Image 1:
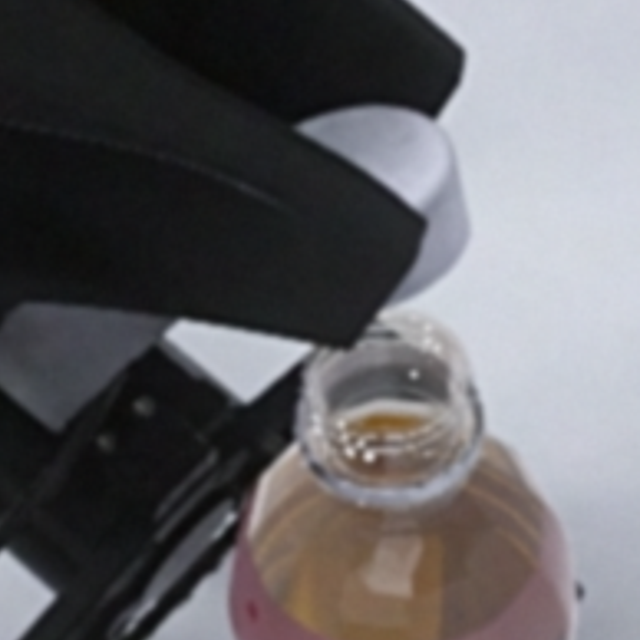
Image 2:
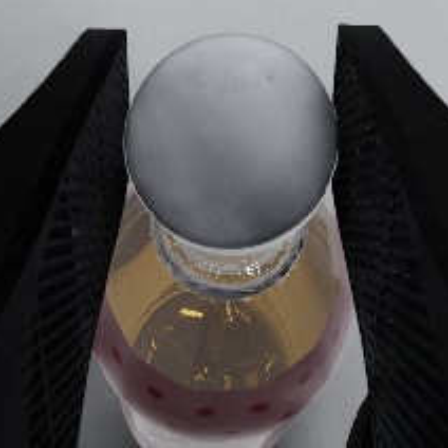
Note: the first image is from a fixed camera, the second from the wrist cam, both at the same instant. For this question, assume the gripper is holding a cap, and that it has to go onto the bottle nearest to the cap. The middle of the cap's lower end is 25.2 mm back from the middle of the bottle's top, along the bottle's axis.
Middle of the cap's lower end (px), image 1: (362, 243)
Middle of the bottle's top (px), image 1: (389, 368)
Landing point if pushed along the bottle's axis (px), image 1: (371, 361)
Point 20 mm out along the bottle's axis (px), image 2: (239, 145)
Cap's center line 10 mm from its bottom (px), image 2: (231, 136)
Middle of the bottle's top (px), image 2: (233, 188)
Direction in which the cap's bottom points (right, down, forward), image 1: [0.27, 0.71, 0.65]
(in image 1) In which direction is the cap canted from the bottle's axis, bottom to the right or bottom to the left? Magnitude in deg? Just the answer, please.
Right, 10°
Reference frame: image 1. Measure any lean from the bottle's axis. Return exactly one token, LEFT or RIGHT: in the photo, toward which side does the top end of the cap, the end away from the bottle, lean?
LEFT
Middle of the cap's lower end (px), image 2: (233, 150)
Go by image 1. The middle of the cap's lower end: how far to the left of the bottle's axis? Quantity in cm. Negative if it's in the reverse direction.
0.26
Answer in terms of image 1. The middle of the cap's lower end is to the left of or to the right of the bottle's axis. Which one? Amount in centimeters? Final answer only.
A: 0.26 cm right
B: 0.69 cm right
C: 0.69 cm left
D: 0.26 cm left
D
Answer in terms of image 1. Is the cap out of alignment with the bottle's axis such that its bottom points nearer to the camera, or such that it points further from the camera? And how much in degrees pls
Nearer, 7°
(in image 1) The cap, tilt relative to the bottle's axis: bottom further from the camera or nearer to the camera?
Nearer
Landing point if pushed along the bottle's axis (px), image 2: (227, 204)
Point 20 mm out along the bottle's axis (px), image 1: (383, 277)
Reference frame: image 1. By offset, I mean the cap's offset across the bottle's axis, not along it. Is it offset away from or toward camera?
Away
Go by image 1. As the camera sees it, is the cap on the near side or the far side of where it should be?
the far side
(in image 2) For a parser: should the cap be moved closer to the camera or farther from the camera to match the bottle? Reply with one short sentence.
It should be moved farther from the camera.
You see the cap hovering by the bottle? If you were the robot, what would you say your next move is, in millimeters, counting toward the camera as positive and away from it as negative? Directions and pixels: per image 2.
-3.0 mm
